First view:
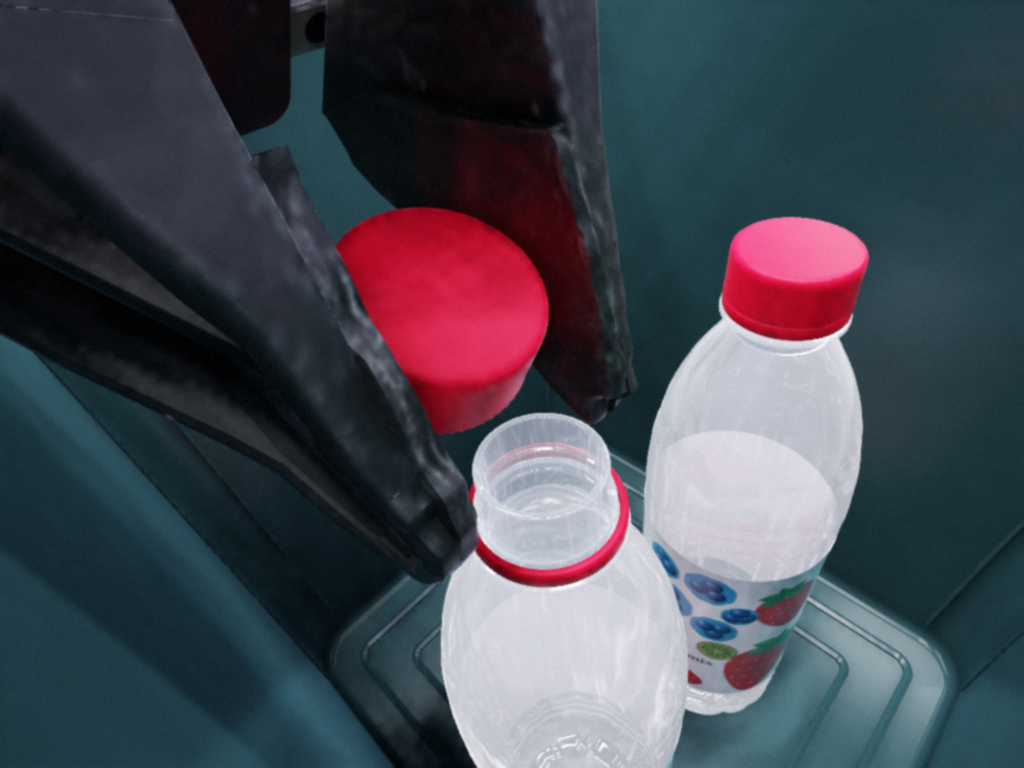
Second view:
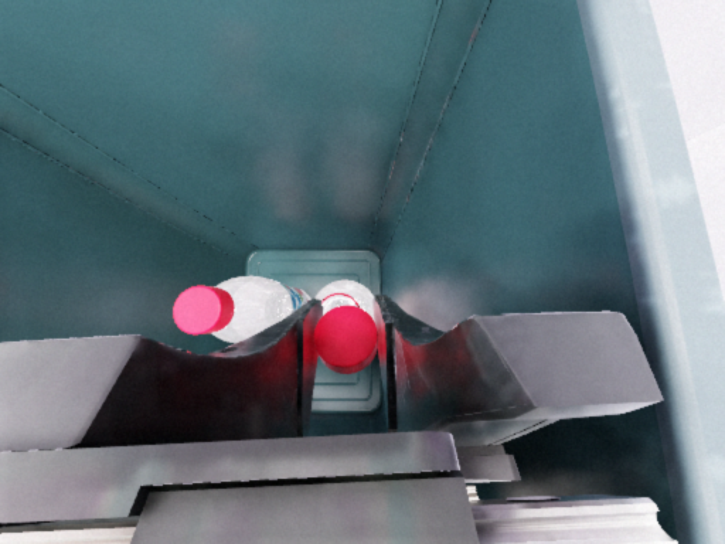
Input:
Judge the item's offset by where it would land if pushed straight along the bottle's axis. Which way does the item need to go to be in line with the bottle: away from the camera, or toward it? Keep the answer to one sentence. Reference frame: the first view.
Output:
It needs to go toward the camera.
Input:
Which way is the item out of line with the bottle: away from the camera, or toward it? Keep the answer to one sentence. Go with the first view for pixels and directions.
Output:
It is out of line away from the camera.
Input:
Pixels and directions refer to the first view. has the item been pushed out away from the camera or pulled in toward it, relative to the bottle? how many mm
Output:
pushed out away from the camera, 5.2 mm
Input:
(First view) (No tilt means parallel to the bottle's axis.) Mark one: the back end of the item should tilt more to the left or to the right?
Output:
left
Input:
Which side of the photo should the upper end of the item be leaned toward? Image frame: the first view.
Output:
The left.
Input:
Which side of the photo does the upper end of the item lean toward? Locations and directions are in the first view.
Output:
The right.
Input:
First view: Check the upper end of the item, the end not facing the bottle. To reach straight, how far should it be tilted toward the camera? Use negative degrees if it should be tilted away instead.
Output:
-19.7°
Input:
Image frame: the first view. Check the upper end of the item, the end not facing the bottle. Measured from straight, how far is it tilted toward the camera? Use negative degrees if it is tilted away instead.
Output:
19.7°
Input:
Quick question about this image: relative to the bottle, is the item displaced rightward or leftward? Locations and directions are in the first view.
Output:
It's displaced leftward.
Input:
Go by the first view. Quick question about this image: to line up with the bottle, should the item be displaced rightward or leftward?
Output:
It should be displaced rightward.
